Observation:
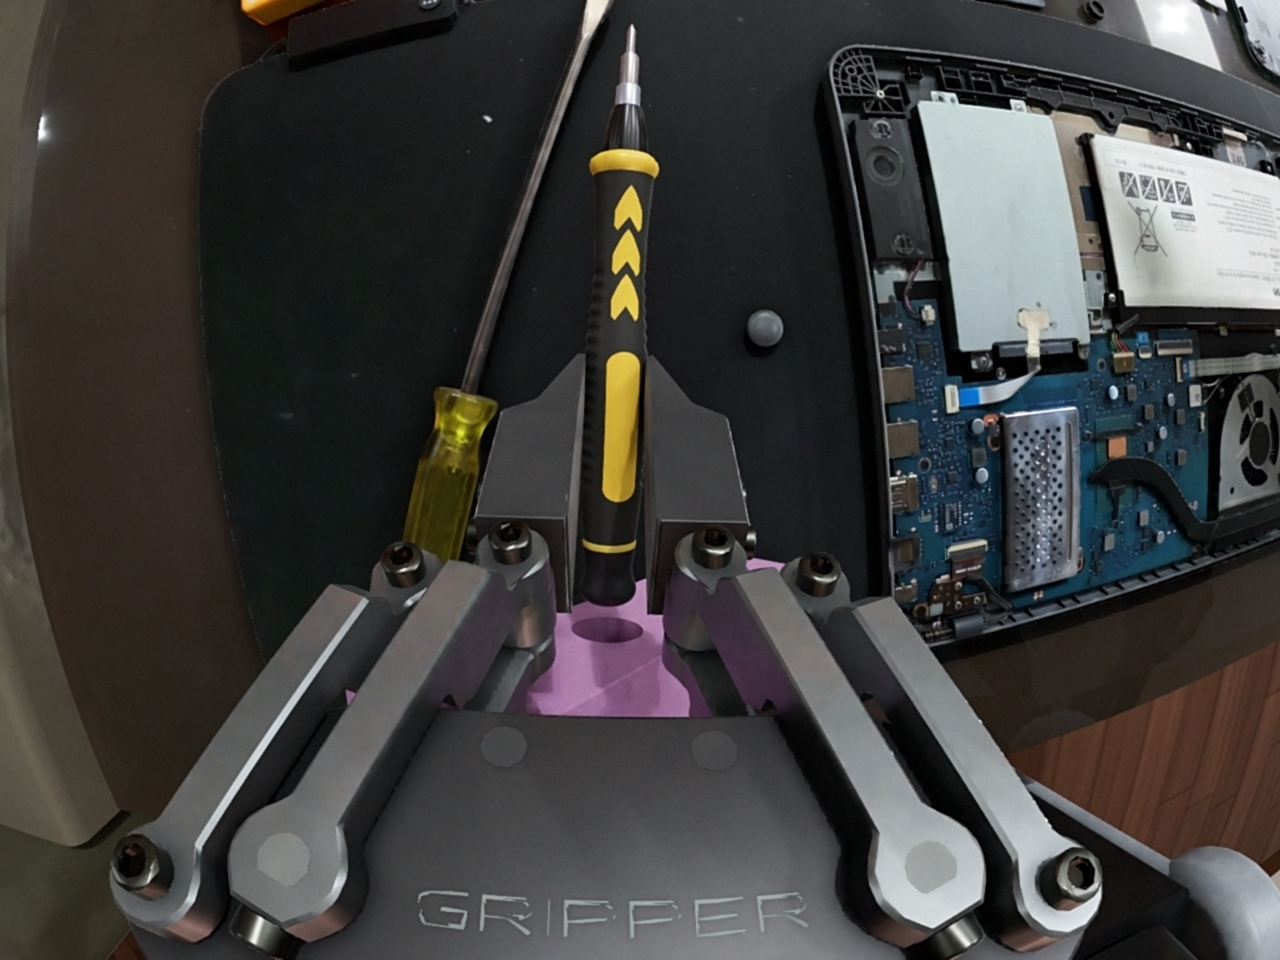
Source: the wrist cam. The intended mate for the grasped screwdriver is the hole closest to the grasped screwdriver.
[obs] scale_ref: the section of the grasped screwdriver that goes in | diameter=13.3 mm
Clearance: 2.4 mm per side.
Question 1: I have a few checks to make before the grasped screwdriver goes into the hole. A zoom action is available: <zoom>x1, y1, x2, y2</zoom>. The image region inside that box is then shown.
<zoom>410, 360, 810, 760</zoom>
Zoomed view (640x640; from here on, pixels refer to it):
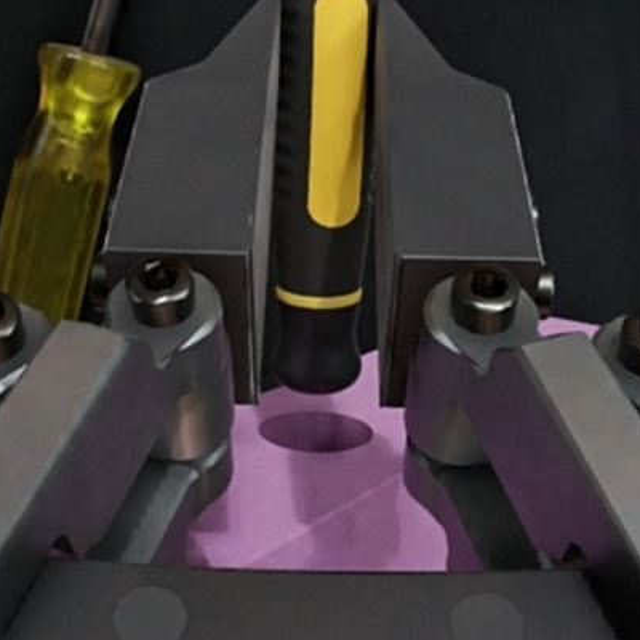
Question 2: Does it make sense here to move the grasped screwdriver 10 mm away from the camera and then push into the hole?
Not yet. Swing the grasped screwdriver's back end 5° away from the camera, pivoting on its leading end. Then make that move, and push it straight in.
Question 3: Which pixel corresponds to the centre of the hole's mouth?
(315, 430)
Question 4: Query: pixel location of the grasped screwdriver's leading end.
(316, 383)
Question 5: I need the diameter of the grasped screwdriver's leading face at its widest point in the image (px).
84 px
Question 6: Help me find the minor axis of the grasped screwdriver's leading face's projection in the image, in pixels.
33 px
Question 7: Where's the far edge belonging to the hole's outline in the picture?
(316, 411)
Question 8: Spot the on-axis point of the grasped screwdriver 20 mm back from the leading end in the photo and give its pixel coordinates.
(320, 250)
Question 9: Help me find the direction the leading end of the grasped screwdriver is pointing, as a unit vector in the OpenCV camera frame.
[-0.04, 0.98, 0.21]
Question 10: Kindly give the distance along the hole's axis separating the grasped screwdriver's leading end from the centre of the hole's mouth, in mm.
11 mm
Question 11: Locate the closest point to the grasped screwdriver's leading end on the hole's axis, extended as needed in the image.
(318, 363)
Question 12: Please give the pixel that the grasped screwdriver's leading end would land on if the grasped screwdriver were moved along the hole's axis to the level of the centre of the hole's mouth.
(313, 454)
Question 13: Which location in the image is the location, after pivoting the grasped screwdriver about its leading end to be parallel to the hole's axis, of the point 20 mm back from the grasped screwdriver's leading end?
(321, 248)
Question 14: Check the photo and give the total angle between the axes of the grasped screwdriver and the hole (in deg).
5°
